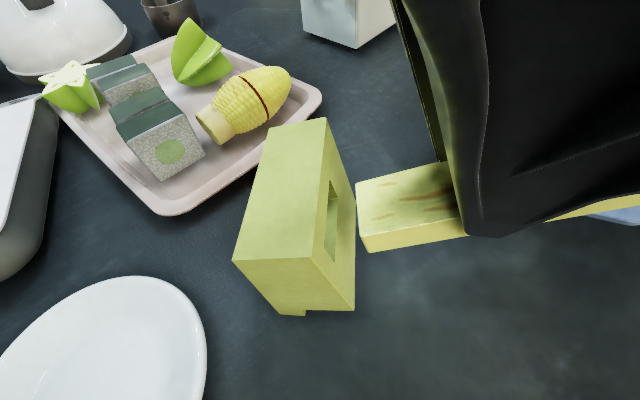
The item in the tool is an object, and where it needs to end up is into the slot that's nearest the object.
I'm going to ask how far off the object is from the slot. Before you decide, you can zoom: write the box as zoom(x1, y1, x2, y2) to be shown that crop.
zoom(300, 110, 500, 310)
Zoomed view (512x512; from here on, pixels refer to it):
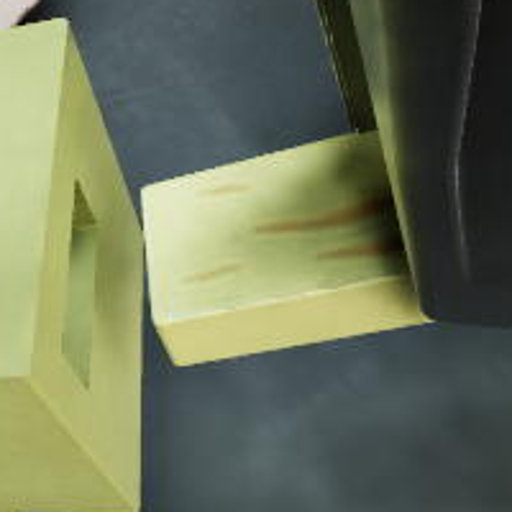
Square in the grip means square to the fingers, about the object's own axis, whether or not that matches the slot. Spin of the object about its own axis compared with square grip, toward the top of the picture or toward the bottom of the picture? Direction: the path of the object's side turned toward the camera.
up
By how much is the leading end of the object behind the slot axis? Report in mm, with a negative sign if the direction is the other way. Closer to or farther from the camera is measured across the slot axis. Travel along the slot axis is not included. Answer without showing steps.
6.2
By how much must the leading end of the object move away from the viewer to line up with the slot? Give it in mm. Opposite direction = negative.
-6.2
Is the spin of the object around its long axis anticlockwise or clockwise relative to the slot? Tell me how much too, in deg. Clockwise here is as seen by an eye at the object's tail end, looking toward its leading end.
clockwise, 7°
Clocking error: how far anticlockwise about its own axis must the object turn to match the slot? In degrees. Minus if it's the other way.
7
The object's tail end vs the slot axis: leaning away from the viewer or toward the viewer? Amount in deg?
0°
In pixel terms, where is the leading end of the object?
(155,273)
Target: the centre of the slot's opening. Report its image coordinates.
(81,280)
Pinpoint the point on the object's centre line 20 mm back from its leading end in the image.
(300,241)
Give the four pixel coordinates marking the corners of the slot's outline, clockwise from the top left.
(75,175), (97,226), (88,392), (61,351)
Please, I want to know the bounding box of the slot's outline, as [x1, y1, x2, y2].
[61, 175, 97, 392]
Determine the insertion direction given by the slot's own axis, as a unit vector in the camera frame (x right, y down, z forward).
[-0.95, 0.10, 0.29]
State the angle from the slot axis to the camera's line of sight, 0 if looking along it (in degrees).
75°
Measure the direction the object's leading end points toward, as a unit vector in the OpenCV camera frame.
[-0.93, 0.23, 0.29]
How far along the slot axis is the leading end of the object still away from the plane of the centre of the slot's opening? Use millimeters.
9.1 mm
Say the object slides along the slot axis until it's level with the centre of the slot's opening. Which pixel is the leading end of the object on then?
(92,278)
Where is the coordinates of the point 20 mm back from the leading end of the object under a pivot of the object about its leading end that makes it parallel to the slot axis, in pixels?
(304,260)
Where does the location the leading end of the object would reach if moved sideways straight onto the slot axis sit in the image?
(147,275)
